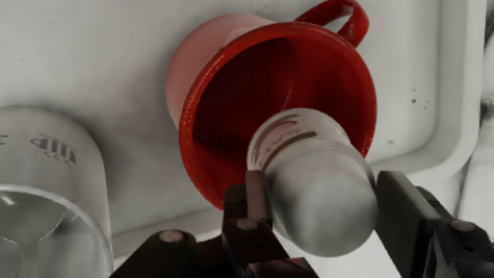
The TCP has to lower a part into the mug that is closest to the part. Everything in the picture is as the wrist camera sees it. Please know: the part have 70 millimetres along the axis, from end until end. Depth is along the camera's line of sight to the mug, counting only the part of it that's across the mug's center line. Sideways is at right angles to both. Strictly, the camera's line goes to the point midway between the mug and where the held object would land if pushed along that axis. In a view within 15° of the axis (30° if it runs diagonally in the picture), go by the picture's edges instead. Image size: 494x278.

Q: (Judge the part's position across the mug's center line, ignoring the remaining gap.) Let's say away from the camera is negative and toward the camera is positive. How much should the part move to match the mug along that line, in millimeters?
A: +10.5 mm
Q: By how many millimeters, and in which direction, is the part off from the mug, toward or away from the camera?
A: 10.5 mm away from the camera
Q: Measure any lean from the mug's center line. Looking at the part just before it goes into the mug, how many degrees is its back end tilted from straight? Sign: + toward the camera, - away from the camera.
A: +17°
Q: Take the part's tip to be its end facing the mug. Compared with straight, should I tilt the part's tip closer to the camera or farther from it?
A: Closer to the camera.
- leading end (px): [299, 160]
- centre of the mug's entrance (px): [284, 132]
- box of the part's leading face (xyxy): [247, 107, 351, 209]
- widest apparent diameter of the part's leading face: 105 px
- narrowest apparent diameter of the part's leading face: 101 px
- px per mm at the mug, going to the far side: 2.0
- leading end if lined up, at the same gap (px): [290, 138]
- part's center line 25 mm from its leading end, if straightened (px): [324, 184]
